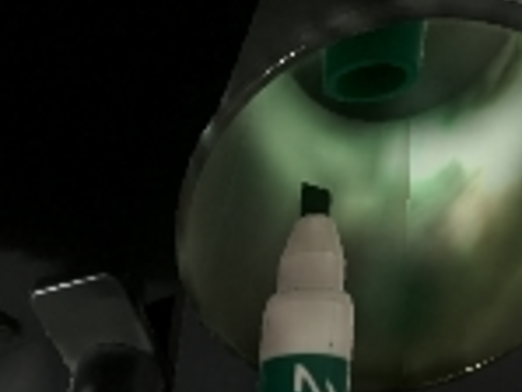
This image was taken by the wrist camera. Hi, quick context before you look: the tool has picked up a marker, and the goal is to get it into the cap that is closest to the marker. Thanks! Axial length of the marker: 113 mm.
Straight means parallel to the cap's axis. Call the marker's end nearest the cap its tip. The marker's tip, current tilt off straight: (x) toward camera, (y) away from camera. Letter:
y
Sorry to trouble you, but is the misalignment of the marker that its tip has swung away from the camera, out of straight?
Yes
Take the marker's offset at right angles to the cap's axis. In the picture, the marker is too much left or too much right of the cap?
Too much left
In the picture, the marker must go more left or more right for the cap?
More right
